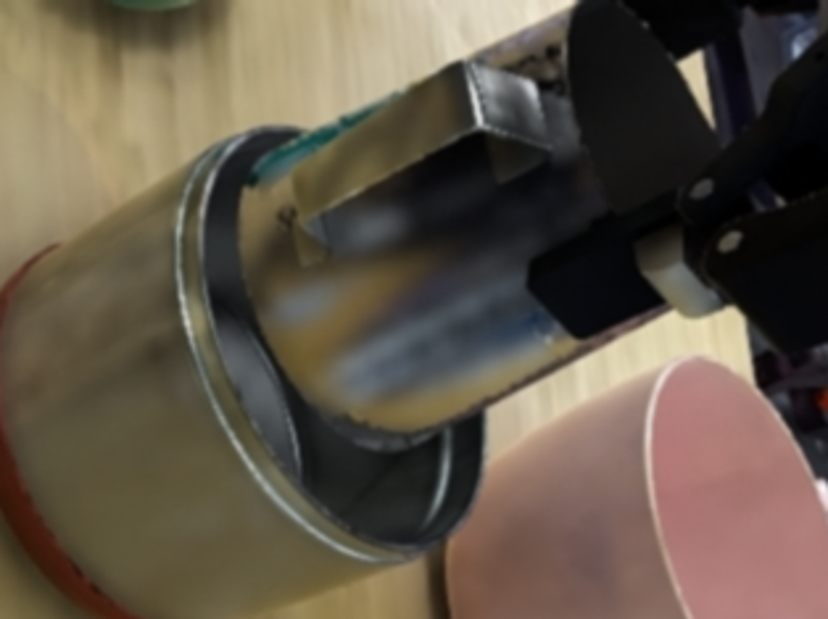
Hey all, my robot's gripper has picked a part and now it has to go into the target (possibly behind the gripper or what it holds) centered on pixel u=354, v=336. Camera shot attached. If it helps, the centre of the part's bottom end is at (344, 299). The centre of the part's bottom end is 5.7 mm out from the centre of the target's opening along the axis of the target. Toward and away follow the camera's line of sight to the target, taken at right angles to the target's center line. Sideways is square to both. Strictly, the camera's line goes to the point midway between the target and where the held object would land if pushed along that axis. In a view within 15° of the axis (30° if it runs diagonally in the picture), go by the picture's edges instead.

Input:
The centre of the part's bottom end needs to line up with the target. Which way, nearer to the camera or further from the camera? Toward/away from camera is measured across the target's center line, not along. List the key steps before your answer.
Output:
Leading end at (344, 299), target at (354, 336)
Gap along the axis ≈ 5.7 mm
Pushed straight in, it lands at (326, 308)
Its miss has a component of 13.0 px nearer to the camera
Scale that way ≈ 2.15 px/mm
Offset = 13.0 / 2.15 = 6.0 mm
Final answer: further

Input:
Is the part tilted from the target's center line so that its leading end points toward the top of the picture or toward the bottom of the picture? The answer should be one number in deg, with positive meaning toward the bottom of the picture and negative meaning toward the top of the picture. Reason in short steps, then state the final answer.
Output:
Leading end at (344, 299)
50 mm back along its center line: (515, 213)
If it were straight, that would be at (513, 212)
The difference has a component of 1.9 px toward the bottom of the picture
At about 4.42 px/mm, that's 1.9 / 4.42 = 0.4 mm
Its back end leans asin(0.4 / 50) = 0° that way
Final answer: 0

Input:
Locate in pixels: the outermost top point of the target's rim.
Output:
(258, 133)

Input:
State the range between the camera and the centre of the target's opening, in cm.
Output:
50.9 cm

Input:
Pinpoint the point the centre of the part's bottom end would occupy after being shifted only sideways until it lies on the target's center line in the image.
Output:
(371, 327)

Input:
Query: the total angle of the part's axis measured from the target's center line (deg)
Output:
1 deg
